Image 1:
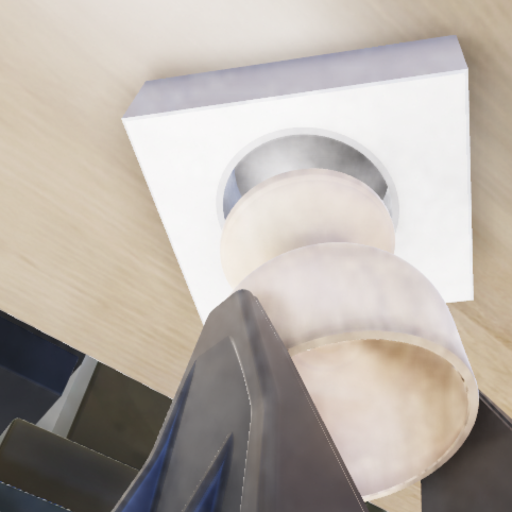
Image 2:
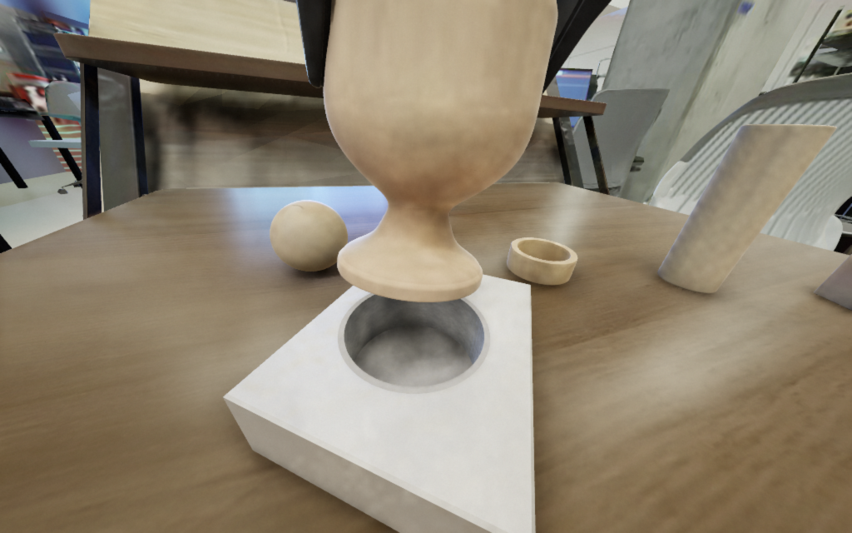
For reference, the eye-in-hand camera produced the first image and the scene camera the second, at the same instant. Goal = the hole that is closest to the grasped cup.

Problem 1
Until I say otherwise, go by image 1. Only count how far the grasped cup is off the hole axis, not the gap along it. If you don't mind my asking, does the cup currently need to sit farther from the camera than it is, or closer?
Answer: farther
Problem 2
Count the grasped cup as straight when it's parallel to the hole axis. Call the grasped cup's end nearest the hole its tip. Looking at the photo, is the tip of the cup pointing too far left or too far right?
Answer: It's pointing too far left.
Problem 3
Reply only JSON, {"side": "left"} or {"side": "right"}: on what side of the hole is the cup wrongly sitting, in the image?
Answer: {"side": "right"}
